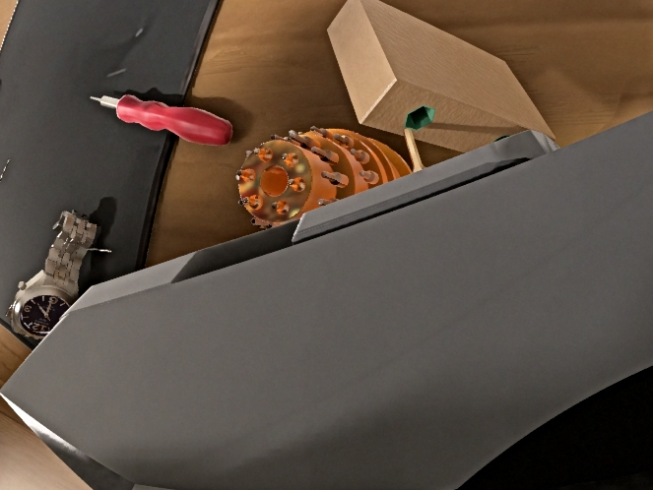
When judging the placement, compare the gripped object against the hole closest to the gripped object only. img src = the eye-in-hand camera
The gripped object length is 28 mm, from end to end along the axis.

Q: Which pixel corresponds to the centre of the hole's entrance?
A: (419,118)

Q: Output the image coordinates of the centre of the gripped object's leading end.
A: (406,128)

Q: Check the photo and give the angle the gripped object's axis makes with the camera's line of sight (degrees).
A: 72.2

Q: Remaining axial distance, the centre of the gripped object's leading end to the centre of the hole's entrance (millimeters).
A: 1.4 mm

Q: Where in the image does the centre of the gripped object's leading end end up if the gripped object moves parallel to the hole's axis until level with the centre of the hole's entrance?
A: (404,124)

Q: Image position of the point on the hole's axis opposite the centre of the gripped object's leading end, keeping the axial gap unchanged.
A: (421,122)

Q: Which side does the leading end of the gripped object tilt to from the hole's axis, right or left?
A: Right

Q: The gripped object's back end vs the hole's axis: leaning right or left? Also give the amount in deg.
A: 6.5 degrees left

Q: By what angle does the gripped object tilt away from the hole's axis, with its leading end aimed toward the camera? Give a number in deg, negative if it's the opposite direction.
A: 20.3
